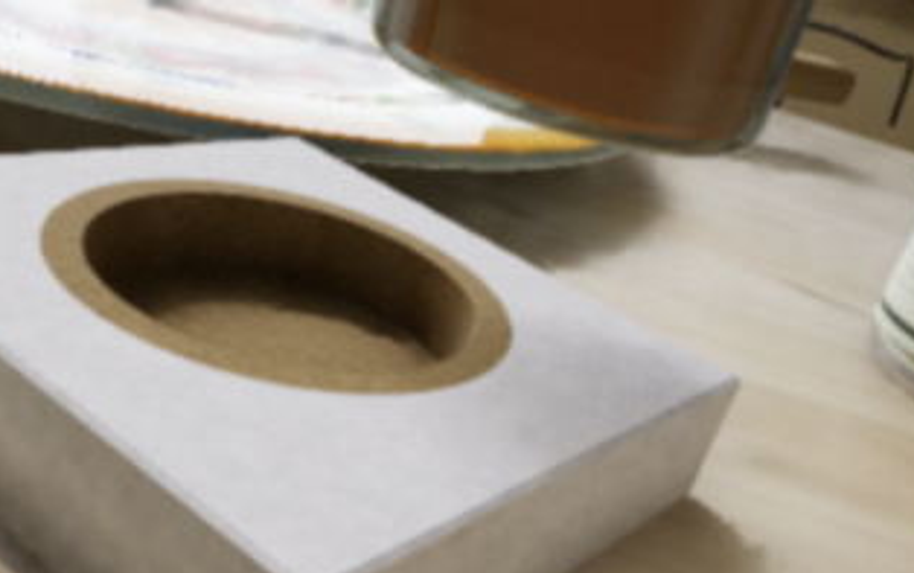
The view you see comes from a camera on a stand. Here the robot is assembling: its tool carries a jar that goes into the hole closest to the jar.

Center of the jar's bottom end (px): (561, 93)
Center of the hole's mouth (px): (288, 272)
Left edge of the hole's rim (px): (93, 217)
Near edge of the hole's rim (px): (245, 355)
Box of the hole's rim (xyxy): [82, 192, 476, 371]
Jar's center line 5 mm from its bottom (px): (574, 48)
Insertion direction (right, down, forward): [-0.26, 0.82, 0.51]
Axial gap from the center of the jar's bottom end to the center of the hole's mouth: 27 mm
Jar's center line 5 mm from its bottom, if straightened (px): (575, 48)
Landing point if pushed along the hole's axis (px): (492, 306)
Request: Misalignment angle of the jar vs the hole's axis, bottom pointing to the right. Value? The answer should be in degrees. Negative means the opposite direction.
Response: 1
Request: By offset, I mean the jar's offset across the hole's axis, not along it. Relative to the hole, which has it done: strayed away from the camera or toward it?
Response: away
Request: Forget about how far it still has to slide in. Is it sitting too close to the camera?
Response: No
